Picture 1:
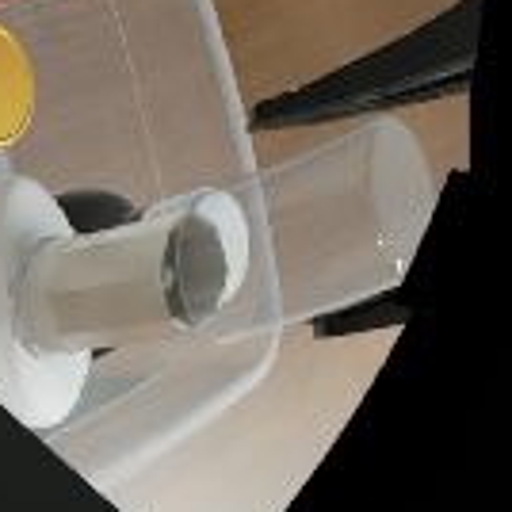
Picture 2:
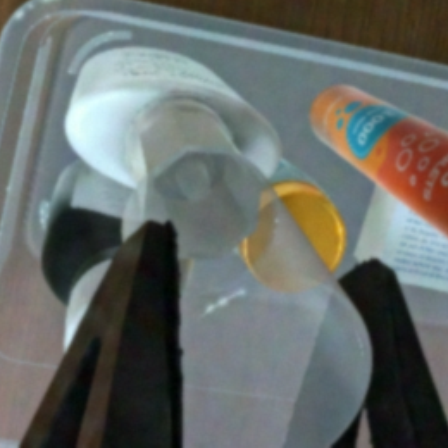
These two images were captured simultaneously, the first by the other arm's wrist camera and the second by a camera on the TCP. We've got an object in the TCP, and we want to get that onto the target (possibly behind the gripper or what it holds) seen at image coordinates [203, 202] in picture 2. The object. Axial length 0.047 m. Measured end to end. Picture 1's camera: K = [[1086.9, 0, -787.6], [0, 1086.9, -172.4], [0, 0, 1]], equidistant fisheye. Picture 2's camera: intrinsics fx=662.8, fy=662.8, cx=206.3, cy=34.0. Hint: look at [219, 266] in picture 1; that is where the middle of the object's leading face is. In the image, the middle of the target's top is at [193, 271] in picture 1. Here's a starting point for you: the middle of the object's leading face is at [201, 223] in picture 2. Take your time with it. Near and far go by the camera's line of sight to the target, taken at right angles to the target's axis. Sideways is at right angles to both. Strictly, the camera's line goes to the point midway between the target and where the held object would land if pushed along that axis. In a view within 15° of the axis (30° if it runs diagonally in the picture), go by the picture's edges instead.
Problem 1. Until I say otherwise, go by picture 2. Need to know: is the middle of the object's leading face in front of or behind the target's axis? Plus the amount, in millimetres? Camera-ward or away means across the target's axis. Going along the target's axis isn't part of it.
Behind, 2 mm
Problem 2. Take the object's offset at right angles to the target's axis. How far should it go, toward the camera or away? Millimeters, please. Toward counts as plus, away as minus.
+2 mm
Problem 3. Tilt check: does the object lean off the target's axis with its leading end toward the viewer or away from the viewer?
Toward
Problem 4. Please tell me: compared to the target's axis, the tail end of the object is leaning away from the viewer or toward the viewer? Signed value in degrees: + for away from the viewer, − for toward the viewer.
6
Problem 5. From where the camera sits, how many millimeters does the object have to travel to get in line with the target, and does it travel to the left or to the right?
2 mm, to the right
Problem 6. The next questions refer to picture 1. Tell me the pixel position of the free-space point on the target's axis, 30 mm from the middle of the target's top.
[303, 245]
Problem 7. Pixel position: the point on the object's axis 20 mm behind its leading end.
[295, 239]
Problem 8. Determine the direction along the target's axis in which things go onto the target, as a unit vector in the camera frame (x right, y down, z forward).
[-0.01, 0.44, 0.90]
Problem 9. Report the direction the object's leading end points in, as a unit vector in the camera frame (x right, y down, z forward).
[-0.08, 0.51, 0.85]
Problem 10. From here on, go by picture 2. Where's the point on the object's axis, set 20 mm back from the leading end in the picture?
[224, 277]
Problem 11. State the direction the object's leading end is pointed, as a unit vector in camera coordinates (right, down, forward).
[-0.21, -0.18, 0.96]
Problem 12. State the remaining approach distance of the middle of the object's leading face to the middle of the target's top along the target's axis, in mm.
6 mm
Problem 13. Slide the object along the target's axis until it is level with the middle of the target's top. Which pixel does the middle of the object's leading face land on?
[197, 213]
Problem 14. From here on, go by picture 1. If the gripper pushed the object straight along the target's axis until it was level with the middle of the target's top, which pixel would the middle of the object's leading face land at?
[200, 271]
